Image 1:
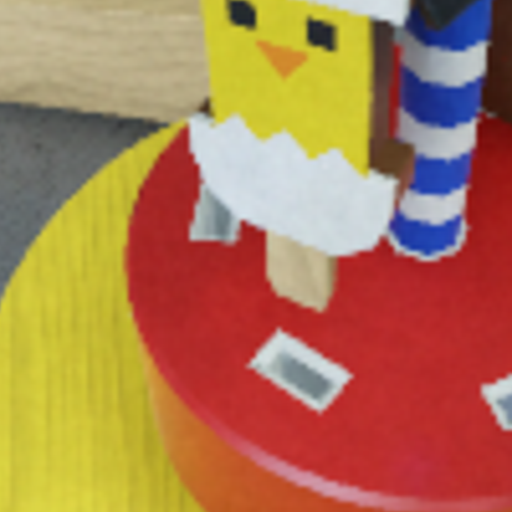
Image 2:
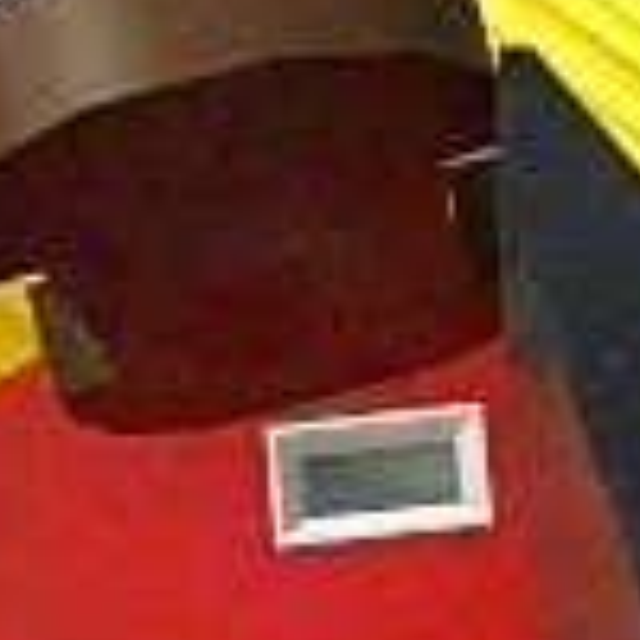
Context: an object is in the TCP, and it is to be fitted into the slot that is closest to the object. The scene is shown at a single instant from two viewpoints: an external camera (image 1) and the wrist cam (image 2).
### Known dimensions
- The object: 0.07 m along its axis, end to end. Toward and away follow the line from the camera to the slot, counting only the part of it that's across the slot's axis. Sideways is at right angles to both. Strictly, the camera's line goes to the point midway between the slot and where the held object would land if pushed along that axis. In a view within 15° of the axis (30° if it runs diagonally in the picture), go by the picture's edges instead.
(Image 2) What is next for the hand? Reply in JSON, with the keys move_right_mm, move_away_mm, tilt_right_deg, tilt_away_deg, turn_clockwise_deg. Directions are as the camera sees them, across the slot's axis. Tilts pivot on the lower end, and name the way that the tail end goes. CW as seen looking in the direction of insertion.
{"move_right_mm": 0.0, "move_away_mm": -0.4, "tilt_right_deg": 0, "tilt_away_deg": 2, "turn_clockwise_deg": 9}
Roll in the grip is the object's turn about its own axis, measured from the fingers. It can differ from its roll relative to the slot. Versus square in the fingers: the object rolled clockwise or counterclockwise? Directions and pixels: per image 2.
Counterclockwise
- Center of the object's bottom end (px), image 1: (300, 299)
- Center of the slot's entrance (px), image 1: (300, 369)
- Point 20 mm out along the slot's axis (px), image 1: (301, 286)
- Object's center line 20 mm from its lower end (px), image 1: (301, 194)
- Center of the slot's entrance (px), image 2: (378, 474)
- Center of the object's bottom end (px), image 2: (341, 399)
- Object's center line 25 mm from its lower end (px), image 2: (289, 288)
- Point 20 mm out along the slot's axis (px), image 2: (339, 393)
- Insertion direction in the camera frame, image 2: [0.13, 0.25, 0.96]
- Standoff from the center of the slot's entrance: 0.018 m
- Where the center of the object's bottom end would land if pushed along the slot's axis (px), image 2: (375, 470)
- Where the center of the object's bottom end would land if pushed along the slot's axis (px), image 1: (299, 371)
